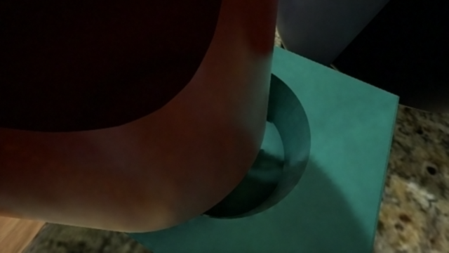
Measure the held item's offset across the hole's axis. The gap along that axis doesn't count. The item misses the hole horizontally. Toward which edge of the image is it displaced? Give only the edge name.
left
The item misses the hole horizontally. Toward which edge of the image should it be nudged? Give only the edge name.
right
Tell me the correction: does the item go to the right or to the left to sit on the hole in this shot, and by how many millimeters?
To the right, 22.9 millimeters
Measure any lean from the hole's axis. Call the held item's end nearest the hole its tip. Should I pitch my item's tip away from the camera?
Yes.
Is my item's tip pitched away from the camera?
No.
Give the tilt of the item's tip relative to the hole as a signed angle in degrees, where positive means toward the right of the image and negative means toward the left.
+7°
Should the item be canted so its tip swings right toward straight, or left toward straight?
Left
